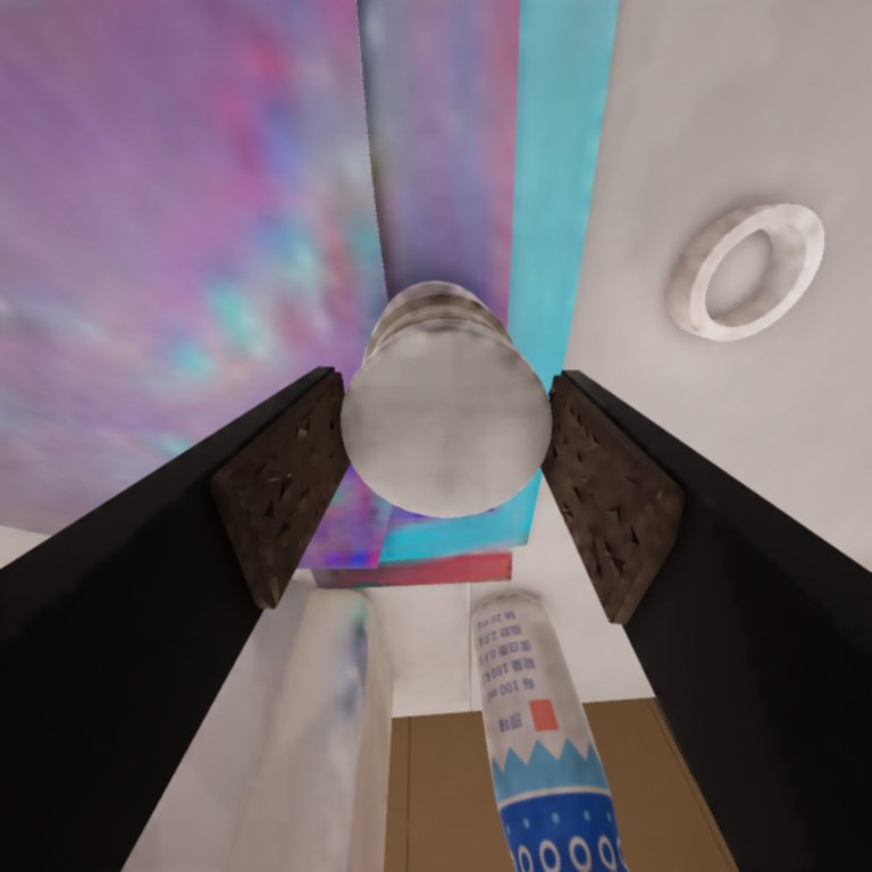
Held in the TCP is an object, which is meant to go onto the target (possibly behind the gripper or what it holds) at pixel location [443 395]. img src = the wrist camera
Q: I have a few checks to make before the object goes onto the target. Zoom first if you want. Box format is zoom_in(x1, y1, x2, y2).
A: zoom_in(300, 210, 610, 520)
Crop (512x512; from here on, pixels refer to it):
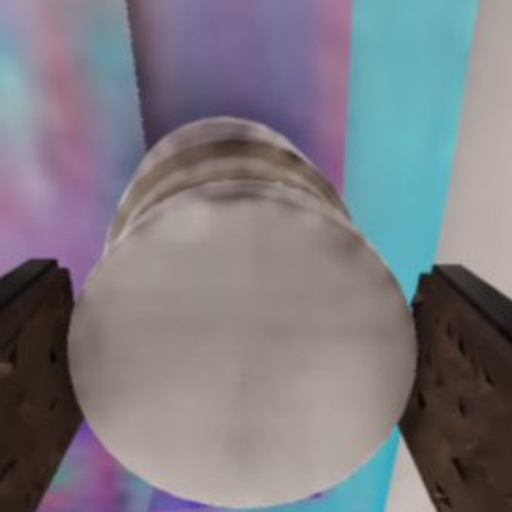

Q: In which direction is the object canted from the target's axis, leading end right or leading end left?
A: right

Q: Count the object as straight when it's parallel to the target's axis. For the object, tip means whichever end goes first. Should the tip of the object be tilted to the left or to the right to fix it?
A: The tip should be tilted to the left.

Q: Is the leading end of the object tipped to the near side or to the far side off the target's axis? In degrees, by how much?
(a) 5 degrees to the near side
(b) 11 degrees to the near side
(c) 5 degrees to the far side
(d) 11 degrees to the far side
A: c

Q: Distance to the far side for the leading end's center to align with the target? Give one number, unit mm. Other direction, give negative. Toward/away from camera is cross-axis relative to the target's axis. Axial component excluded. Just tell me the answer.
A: -2

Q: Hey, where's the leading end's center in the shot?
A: (241, 334)

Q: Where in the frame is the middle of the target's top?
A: (236, 306)

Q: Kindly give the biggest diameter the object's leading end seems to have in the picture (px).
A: 298

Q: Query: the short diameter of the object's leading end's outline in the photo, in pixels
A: 274

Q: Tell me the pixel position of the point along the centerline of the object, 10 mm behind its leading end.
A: (240, 361)

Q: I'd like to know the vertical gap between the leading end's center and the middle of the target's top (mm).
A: 7

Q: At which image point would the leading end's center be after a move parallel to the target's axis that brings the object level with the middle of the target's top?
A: (238, 316)

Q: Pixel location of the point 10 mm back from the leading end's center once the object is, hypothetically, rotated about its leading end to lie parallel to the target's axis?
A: (246, 365)

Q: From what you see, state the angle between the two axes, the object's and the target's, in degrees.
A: 6
